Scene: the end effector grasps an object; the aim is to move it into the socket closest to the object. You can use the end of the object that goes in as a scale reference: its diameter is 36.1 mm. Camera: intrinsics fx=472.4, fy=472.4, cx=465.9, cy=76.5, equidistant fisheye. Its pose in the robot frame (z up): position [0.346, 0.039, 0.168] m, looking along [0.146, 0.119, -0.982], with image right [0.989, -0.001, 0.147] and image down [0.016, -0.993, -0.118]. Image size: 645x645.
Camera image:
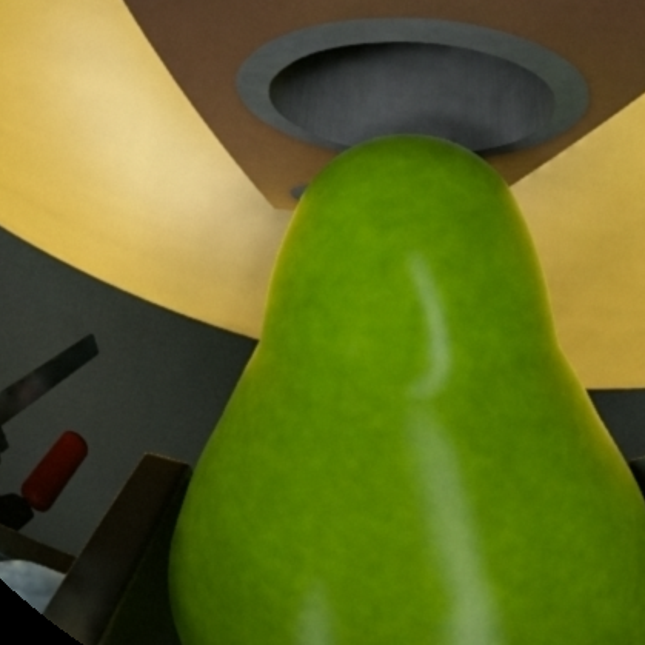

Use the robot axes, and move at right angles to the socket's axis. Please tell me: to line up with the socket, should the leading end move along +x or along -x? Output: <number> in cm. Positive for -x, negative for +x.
0.01
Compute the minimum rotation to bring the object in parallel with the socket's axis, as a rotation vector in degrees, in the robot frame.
[-3, 0, -1]
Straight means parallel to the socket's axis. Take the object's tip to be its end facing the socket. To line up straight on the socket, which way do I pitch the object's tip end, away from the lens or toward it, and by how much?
Away from the lens, 3°
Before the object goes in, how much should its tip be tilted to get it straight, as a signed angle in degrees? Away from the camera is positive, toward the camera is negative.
+3°
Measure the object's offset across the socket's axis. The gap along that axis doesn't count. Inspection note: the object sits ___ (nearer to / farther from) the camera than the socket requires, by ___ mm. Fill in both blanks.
Farther from, 4.7 mm
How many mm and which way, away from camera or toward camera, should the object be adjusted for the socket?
4.7 mm toward the camera.
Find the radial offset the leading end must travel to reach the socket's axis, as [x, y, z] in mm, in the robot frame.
[-0.1, 1.5, 4.4]
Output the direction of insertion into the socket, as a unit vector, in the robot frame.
[0.05, 0.95, -0.32]
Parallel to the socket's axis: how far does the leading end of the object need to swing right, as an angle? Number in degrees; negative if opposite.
1
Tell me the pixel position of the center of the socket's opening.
x=412, y=113
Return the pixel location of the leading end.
x=411, y=142
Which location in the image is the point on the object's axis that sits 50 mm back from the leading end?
x=413, y=496
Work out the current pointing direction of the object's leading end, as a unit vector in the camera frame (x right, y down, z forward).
[-0.01, -0.92, 0.38]
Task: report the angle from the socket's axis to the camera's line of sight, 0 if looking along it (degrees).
69°
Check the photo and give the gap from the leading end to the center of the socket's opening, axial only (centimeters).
0.23 cm
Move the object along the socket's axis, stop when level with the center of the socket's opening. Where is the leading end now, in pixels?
x=411, y=126
